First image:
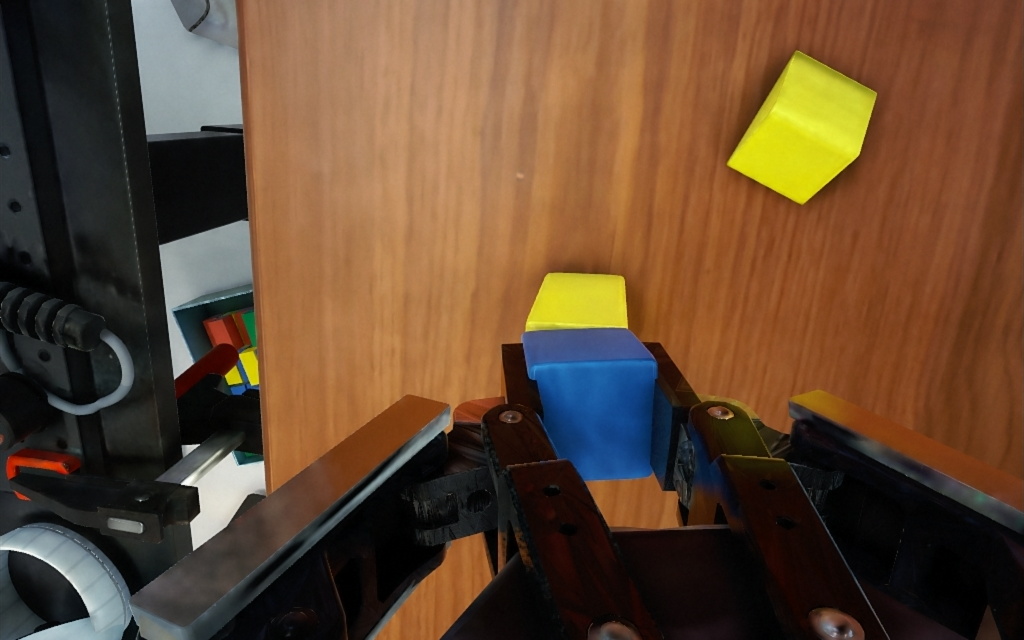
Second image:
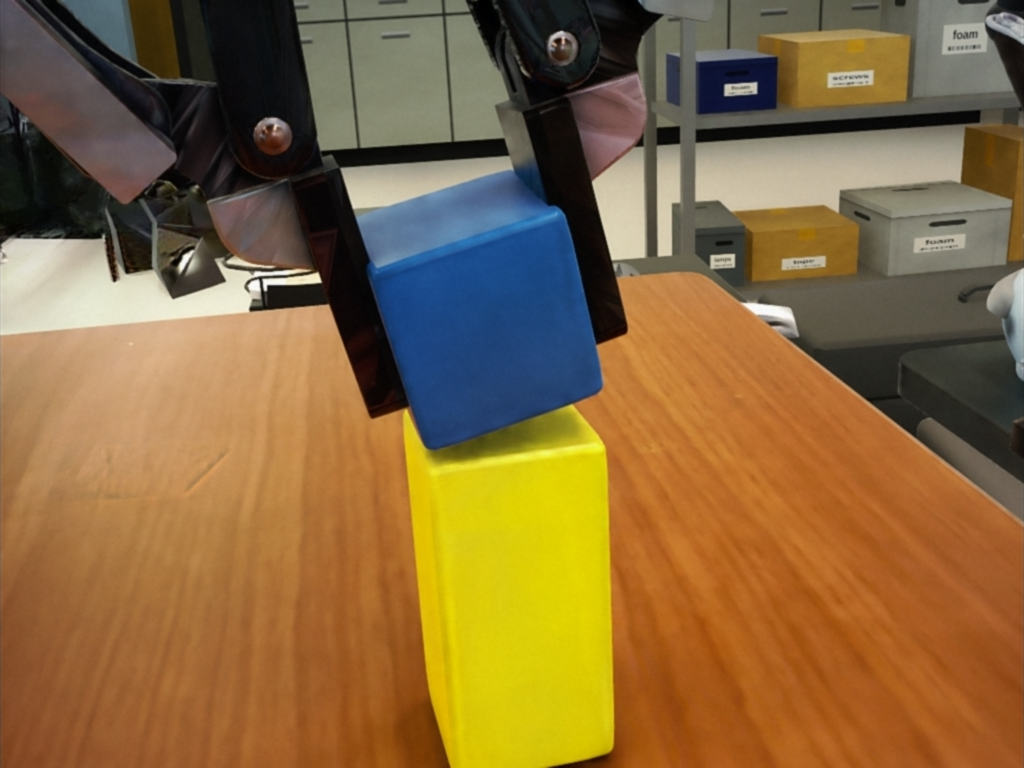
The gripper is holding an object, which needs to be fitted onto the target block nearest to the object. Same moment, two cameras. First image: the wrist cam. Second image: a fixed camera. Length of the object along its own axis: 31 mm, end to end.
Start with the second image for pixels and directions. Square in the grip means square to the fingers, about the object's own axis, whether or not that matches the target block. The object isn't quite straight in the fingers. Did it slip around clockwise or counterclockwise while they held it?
It slipped around counterclockwise, 2 degrees.

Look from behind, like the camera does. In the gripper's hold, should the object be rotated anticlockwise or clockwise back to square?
It should be rotated clockwise by 2 degrees.

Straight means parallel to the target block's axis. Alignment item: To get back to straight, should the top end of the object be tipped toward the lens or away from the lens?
The top end should be tipped 6° away from the lens.

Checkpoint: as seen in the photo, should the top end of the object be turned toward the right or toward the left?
right

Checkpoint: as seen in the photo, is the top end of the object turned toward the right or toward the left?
left
